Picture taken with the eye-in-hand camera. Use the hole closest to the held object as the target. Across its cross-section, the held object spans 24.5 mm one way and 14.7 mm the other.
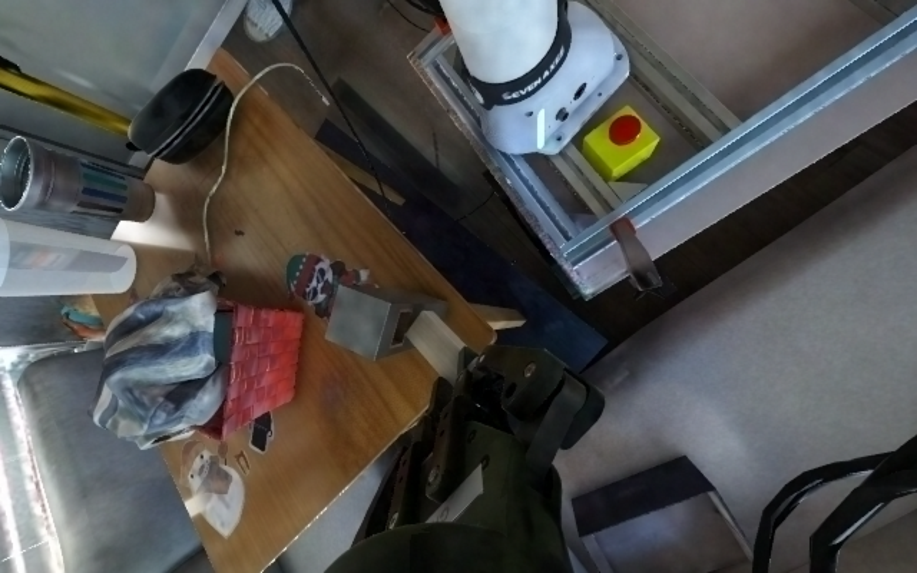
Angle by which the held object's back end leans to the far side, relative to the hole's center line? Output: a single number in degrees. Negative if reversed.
-4
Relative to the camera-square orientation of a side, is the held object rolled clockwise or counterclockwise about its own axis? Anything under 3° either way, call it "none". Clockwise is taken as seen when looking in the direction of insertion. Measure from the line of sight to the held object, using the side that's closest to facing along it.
Counterclockwise
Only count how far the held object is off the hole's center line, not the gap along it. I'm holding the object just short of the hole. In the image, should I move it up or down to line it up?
down
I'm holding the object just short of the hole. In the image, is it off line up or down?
up
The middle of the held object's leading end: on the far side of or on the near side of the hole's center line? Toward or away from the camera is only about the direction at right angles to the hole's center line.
Far side
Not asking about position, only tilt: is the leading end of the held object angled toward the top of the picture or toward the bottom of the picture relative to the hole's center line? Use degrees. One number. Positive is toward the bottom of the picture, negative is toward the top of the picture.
-23
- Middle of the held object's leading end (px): (418, 322)
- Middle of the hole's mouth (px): (401, 328)
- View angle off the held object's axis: 64°
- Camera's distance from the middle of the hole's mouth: 22.1 cm
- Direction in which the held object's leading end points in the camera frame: [-0.67, -0.60, 0.43]
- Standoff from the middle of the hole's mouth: 6.2 mm
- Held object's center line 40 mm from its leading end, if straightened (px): (465, 340)
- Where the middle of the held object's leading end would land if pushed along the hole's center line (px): (412, 320)
